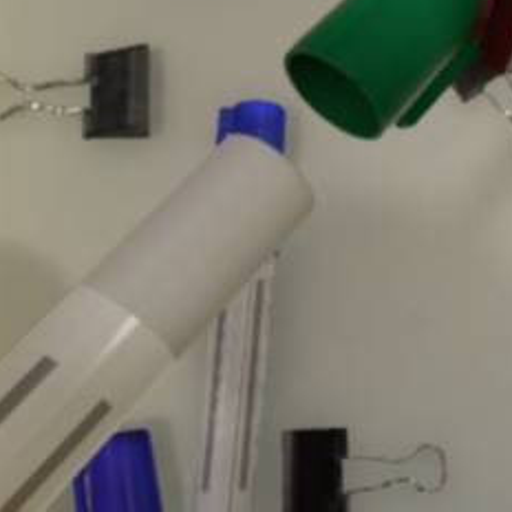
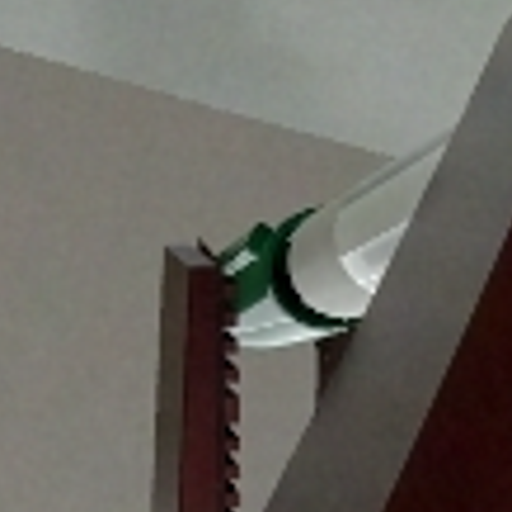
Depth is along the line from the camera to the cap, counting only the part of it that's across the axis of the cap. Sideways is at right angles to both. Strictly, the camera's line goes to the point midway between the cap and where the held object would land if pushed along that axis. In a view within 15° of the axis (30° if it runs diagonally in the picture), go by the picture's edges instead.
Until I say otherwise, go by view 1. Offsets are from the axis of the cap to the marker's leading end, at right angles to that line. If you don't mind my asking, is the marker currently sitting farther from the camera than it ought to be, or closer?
closer
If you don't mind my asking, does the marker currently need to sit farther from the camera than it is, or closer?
farther
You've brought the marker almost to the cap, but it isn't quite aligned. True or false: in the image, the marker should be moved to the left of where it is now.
True
